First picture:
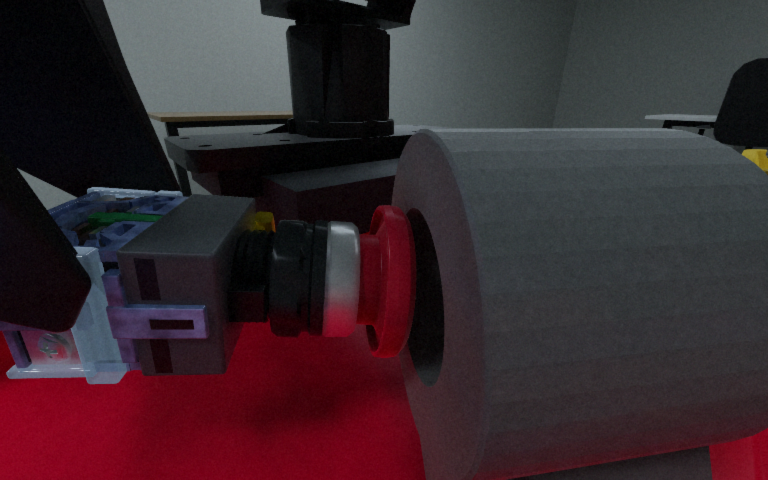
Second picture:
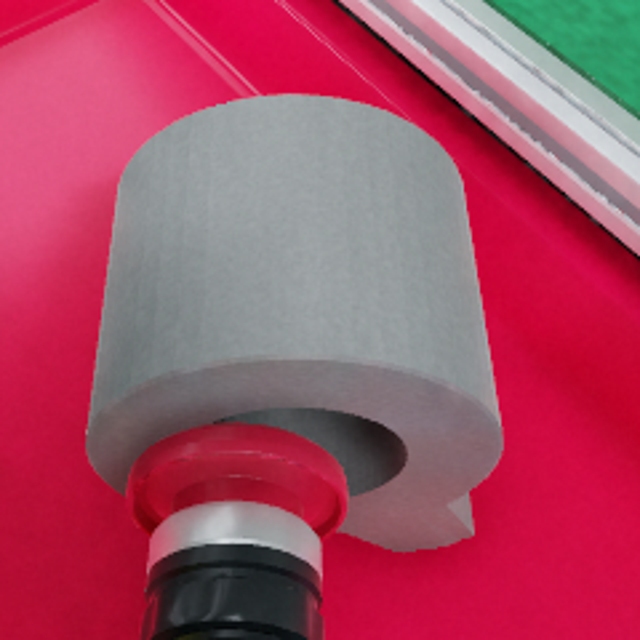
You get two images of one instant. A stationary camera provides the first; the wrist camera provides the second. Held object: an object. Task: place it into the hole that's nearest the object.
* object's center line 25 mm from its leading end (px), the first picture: [307, 277]

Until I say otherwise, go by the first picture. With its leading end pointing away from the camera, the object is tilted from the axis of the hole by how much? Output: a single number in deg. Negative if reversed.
2.7

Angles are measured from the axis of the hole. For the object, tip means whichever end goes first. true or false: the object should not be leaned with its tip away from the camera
true
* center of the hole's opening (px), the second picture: [293, 459]
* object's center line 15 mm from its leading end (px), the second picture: [235, 549]
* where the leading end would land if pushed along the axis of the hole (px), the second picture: [238, 463]

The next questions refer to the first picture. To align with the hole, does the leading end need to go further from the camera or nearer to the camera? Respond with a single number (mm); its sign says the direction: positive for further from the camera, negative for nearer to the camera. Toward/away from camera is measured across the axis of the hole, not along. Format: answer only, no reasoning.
-9.5

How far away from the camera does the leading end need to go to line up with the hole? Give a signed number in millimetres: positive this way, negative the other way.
-9.5
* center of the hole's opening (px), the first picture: [416, 293]
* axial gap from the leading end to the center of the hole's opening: 0.9 mm
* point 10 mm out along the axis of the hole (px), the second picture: [294, 515]
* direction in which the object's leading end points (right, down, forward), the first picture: [0.98, 0.05, 0.18]

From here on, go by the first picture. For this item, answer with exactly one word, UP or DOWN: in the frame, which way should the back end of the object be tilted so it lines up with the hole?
DOWN

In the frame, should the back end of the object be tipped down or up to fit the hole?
down
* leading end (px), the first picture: [403, 280]
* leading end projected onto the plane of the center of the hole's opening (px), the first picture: [406, 279]
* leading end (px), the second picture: [238, 468]
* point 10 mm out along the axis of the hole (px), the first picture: [374, 297]
